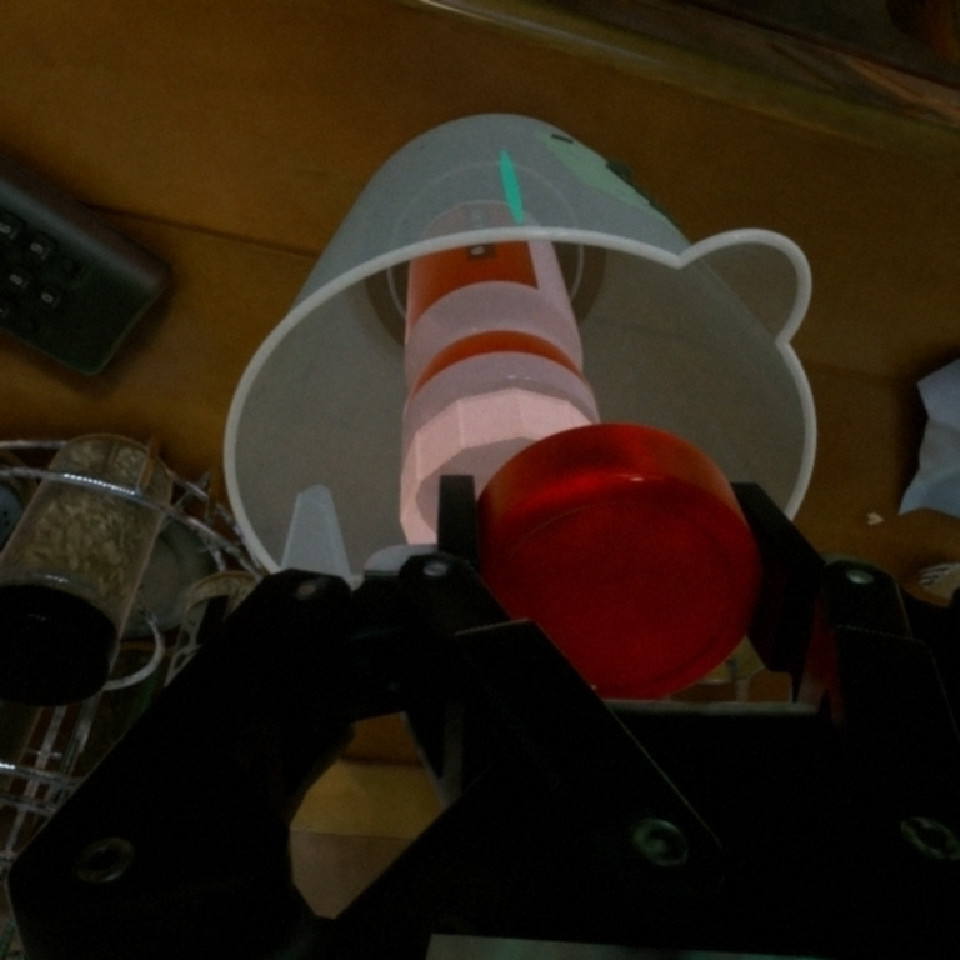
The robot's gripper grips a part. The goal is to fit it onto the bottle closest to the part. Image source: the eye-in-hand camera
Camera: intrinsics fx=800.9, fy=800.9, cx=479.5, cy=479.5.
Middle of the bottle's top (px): (511, 521)
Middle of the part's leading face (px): (602, 542)
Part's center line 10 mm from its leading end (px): (608, 572)
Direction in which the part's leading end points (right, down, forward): [0.01, -0.50, 0.86]
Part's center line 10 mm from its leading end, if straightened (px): (611, 578)
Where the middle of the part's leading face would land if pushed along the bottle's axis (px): (591, 500)
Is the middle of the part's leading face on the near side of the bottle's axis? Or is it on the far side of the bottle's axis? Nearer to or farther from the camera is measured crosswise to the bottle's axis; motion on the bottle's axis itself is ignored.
Near side
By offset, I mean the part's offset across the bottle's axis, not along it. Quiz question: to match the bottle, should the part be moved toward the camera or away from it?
Away from it
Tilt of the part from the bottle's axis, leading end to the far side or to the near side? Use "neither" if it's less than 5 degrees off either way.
Far side
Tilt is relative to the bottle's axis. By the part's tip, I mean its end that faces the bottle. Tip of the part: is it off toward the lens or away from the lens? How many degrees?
Away from the lens, 10°
